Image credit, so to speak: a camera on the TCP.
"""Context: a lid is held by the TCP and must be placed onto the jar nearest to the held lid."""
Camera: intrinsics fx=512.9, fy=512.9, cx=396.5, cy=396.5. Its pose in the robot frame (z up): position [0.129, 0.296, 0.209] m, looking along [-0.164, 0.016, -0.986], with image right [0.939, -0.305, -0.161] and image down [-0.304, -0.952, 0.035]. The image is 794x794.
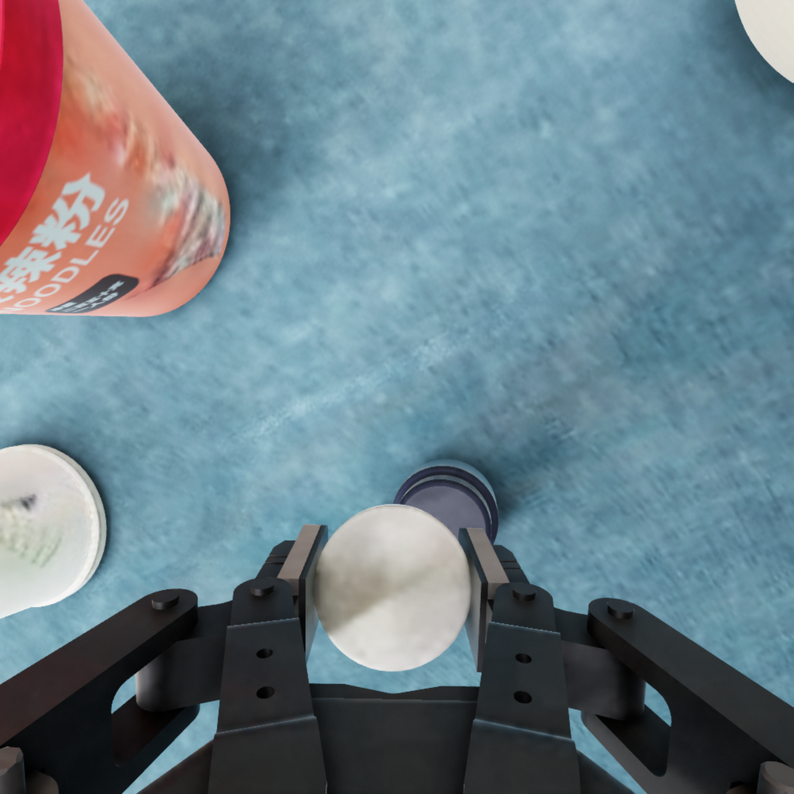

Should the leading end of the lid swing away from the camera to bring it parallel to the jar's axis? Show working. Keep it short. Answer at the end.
Leading end at (392, 578)
10 mm back along its center line: (393, 584)
If it were straight, that would be at (386, 593)
The difference has a component of 9.6 px toward the camera
At about 3.77 px/mm, that's 9.6 / 3.77 = 2.5 mm
Its rear end leans asin(2.5 / 10) = 14° that way, so its leading end points away from the camera
So: no

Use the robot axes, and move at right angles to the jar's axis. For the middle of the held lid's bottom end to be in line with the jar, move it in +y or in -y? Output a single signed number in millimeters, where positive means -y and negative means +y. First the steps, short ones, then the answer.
Move right ≈ 9.0 mm, along [0.80, -0.60, 0.00]
Move away from the camera ≈ -5.8 mm, along [-0.60, -0.80, 0.00]
y: 9.0 × -0.6 + -5.8 × -0.8 = -0.8 mm
So: 0.8

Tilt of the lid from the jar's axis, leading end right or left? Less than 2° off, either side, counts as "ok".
left

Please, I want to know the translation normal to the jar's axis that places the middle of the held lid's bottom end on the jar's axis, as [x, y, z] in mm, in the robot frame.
[10.7, -0.7, 0.0]

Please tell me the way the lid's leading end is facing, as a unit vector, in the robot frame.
[-0.23, -0.15, -0.96]

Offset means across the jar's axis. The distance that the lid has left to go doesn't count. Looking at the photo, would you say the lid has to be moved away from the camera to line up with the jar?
No

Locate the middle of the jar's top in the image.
(441, 529)

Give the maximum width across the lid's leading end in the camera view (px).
152 px

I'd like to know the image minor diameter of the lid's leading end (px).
145 px

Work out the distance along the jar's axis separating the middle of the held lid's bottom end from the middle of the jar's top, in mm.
38.8 mm

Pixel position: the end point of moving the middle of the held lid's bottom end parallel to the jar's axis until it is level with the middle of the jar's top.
(411, 535)

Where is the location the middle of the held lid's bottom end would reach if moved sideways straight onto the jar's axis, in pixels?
(430, 571)
